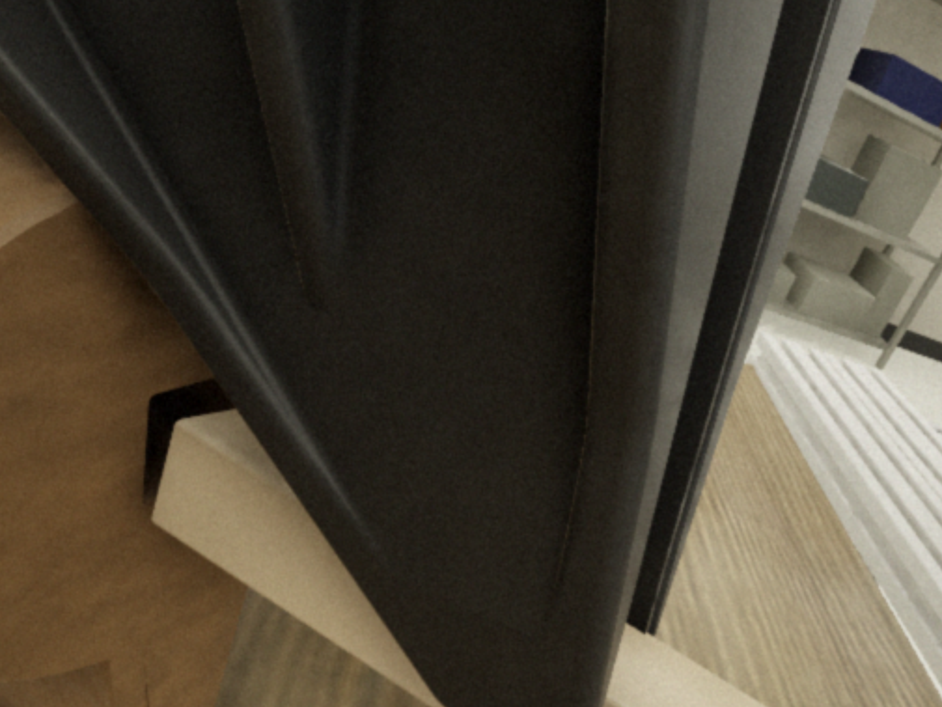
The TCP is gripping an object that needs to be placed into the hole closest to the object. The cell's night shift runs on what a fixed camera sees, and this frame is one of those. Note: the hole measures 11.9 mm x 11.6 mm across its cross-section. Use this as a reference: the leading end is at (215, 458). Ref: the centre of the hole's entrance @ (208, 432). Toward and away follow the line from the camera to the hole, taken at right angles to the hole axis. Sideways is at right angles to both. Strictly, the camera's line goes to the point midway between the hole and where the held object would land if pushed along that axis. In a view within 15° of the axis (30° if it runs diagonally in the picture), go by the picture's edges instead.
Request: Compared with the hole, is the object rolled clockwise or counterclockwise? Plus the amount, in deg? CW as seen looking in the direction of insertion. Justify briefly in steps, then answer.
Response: Across its leading end, its midline runs from (202, 505) to (229, 408)
Matched to the hole, that would run from (210, 502) to (221, 410)
So it's rolled about 8° clockwise
Answer: 8° clockwise

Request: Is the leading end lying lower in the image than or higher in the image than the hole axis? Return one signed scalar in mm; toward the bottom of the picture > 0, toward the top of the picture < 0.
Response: 1.6

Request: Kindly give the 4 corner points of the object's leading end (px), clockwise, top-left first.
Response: (173, 418), (277, 399), (250, 490), (147, 523)

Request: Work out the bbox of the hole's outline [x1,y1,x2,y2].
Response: [141, 362, 270, 508]

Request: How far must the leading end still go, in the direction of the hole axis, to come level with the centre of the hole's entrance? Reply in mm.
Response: 2.3 mm

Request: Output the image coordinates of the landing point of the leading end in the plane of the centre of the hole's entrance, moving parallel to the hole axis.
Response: (196, 445)

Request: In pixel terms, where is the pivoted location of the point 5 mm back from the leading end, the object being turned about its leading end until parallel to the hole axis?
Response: (259, 485)

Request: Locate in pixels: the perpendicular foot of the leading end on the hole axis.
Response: (228, 444)

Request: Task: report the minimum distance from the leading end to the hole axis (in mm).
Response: 1.6
